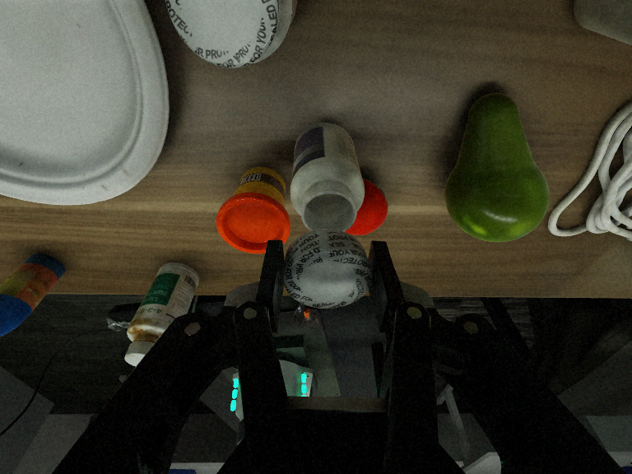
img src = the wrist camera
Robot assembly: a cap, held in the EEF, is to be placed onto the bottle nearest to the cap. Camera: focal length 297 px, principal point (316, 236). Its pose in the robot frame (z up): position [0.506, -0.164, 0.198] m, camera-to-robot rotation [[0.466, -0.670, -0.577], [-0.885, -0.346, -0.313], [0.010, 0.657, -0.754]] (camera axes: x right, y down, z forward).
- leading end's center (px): (324, 257)
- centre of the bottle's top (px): (328, 215)
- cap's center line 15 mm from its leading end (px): (326, 280)
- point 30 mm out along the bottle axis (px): (331, 252)
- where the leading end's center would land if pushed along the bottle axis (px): (322, 218)
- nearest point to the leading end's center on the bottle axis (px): (331, 253)
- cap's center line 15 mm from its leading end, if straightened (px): (325, 280)
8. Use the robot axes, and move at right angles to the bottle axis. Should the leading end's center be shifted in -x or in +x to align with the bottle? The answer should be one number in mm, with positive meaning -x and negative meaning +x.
-3.6
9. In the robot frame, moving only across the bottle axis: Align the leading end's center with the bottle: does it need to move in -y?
yes
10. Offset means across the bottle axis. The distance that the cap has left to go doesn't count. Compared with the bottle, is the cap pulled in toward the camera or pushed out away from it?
Pushed out
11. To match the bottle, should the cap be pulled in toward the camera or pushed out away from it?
Pulled in
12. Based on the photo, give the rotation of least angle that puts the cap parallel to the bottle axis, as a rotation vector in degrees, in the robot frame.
[-1, -1, 0]
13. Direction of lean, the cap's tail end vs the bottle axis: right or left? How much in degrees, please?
right, 1°
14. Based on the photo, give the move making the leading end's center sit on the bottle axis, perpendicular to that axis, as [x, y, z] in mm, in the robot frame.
[3.6, -1.9, 0.0]
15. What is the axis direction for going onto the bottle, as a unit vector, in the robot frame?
[0.00, 0.00, -1.00]
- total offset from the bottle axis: 4.1 mm
